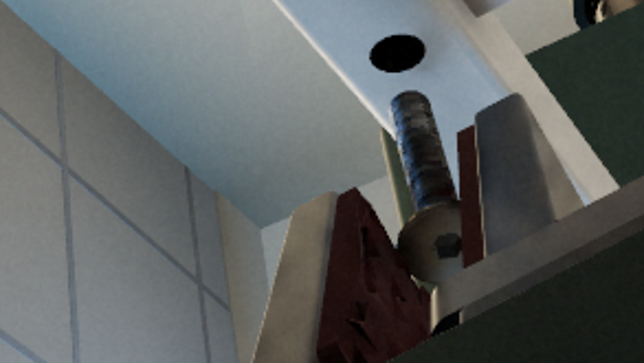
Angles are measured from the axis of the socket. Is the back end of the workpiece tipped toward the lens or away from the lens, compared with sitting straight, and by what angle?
Toward the lens, 15°

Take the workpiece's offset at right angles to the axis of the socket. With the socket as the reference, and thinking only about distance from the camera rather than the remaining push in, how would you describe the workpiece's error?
Further from the camera than the target

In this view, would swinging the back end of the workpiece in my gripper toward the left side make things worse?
No

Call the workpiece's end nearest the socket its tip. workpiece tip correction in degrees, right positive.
2
